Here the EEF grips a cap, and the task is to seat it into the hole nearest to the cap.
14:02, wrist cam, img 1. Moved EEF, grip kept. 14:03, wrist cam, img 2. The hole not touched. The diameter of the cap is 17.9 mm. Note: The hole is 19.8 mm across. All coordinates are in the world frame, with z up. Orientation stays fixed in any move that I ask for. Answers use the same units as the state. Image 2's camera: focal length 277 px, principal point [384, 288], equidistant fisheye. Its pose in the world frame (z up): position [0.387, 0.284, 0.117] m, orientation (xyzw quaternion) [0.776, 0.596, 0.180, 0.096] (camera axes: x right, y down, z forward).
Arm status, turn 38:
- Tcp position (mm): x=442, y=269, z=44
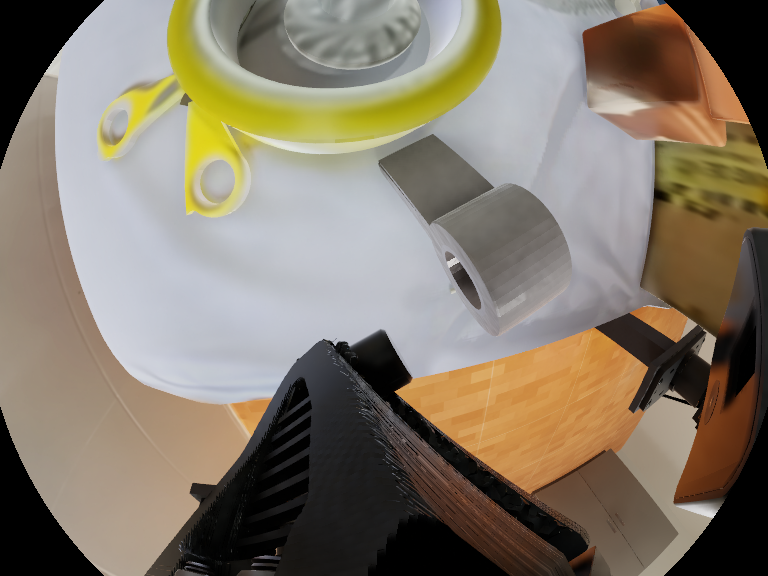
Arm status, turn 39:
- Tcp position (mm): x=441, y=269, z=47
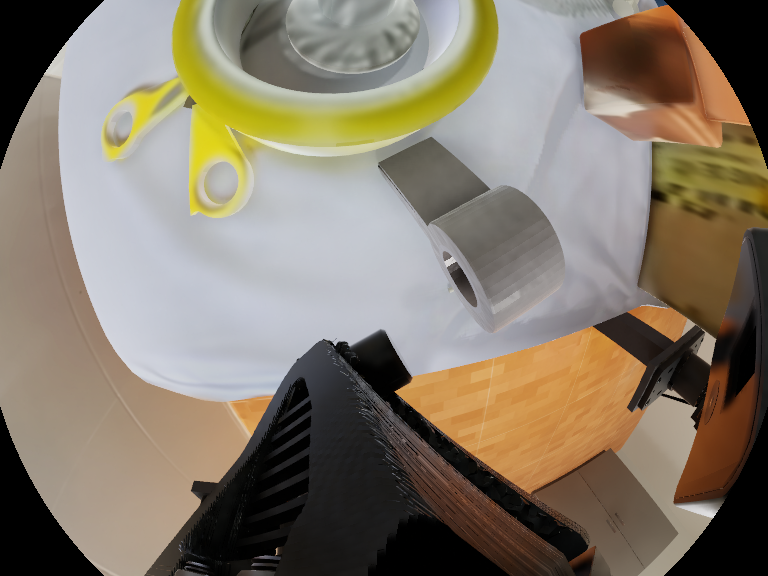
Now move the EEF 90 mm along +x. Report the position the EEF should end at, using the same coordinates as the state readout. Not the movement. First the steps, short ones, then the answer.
Now at x=441, y=269, z=47
Move by x=90, y=0, z=0
x: 441 + 90 = 531
y: 269 + 0 = 269
z: 47 + 0 = 47
Answer: x=531, y=269, z=47
